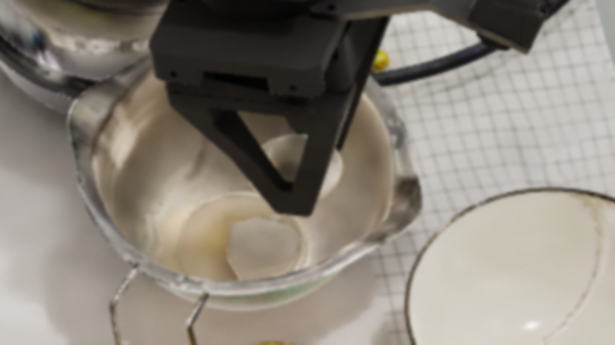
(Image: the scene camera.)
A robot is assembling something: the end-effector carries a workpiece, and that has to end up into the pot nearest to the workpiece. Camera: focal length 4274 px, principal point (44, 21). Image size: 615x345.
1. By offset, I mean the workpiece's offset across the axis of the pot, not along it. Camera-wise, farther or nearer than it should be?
Nearer
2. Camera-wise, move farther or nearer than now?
Farther
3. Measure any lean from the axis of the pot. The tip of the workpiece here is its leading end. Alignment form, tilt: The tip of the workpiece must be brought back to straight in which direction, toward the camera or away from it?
The tip must be brought back 10° away from the camera.
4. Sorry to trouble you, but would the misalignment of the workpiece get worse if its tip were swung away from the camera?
No
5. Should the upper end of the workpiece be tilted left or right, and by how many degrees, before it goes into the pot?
Right, 4 degrees
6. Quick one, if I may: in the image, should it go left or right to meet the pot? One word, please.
left
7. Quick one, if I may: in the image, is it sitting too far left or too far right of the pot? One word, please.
right
